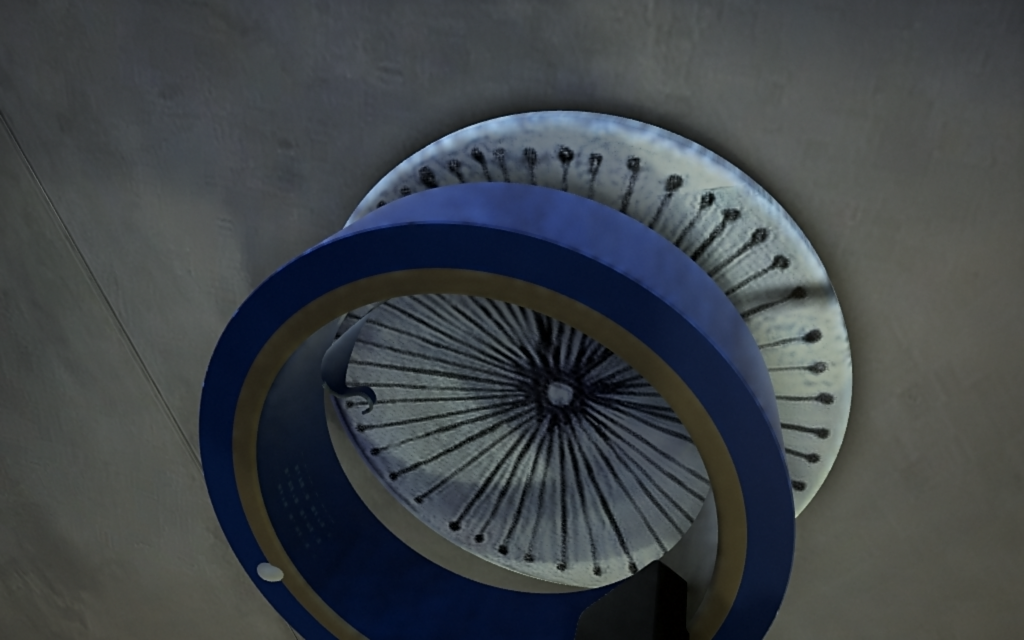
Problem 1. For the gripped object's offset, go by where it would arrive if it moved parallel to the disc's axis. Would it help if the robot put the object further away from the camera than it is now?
No

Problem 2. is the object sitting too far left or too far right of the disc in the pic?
too far left

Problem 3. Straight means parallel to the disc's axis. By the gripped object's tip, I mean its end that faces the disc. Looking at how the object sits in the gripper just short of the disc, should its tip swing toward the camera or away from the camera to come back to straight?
Its tip should swing 3.4° toward the camera.

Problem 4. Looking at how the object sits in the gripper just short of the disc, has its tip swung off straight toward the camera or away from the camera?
Its tip has swung 3.4° away from the camera.
